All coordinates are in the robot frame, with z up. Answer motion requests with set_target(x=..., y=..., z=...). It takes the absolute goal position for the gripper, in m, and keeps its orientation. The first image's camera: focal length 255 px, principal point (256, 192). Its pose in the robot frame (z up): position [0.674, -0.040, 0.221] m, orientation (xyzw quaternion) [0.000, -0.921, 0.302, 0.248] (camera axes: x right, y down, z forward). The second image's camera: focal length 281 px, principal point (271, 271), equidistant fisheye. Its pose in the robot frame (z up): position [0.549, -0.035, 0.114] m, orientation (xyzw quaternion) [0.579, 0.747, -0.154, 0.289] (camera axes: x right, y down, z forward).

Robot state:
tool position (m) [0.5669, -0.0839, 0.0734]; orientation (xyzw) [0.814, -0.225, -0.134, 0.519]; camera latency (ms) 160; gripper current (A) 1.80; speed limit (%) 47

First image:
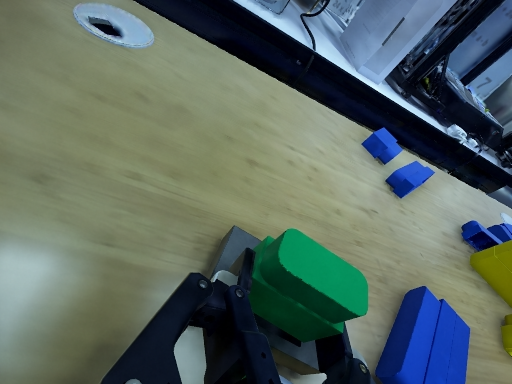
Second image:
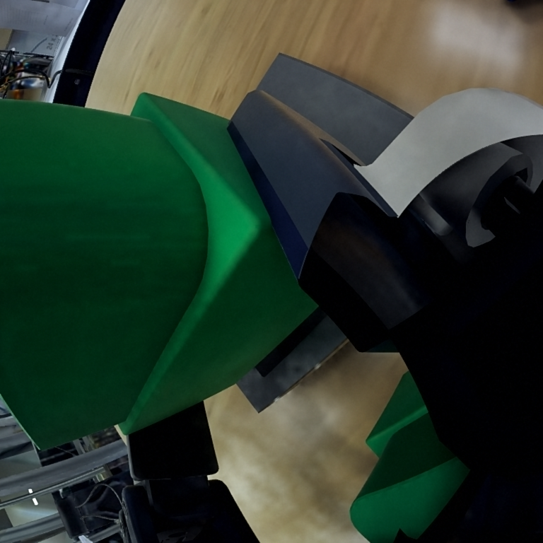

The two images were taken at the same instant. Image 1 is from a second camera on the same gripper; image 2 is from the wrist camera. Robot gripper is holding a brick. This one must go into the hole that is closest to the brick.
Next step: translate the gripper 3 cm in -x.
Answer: set_target(x=0.5369, y=-0.0839, z=0.0734)
